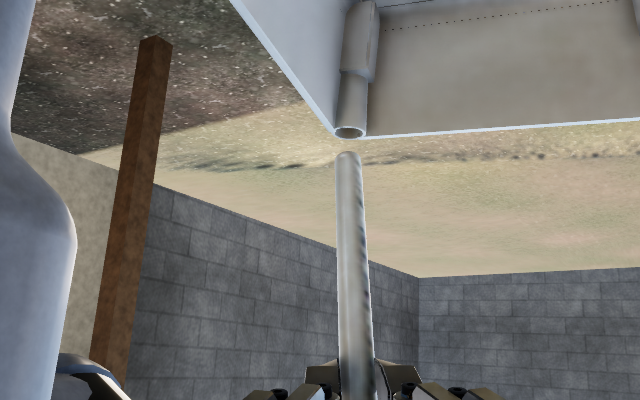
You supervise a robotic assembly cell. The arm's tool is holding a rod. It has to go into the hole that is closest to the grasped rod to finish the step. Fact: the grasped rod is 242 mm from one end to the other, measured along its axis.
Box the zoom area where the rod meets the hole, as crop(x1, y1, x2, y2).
crop(270, 110, 410, 250)
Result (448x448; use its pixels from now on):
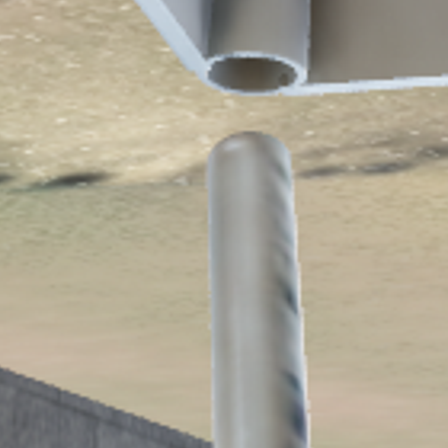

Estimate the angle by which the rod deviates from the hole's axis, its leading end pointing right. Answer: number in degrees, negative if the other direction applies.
-4

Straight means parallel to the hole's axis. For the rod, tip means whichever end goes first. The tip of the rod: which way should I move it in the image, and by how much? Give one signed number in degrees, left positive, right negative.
-4°

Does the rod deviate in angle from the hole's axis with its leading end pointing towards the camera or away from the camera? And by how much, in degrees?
away, 27 degrees

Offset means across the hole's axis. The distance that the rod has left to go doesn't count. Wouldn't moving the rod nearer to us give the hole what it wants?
Yes

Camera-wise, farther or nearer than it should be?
Farther
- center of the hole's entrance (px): [251, 75]
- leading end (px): [248, 161]
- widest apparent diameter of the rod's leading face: 84 px
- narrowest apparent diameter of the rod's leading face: 61 px
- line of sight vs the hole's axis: 67 degrees
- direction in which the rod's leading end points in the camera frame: [0.00, -0.74, 0.68]
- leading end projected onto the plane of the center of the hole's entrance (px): [251, 105]
